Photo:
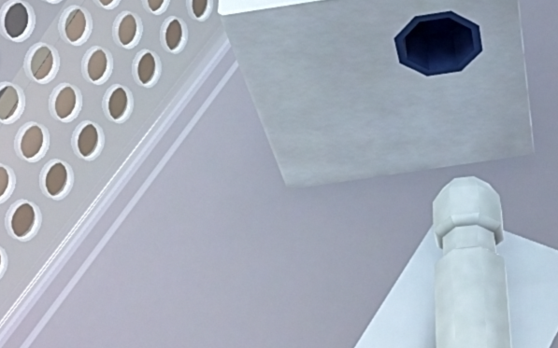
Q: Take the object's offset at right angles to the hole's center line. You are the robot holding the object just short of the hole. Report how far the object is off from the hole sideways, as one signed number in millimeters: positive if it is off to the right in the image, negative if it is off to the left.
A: +2.1 mm
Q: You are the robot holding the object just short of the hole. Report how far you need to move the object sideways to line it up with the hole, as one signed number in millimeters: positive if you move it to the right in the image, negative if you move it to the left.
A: -2.1 mm
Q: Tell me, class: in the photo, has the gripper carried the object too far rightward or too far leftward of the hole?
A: It has carried it too far rightward.
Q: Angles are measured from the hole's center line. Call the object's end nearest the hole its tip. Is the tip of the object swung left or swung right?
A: It's swung right.
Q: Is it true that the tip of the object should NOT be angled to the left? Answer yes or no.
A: no
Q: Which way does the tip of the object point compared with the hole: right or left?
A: Right
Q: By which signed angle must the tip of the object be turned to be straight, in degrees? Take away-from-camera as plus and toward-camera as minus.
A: -2°
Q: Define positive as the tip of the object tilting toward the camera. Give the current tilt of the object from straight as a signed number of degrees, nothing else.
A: -2
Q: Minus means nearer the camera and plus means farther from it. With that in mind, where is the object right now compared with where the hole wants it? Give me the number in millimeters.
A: +3.7 mm
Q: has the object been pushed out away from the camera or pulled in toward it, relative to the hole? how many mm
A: pushed out away from the camera, 3.7 mm
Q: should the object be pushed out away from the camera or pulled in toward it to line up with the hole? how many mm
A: pulled in toward the camera, 3.7 mm
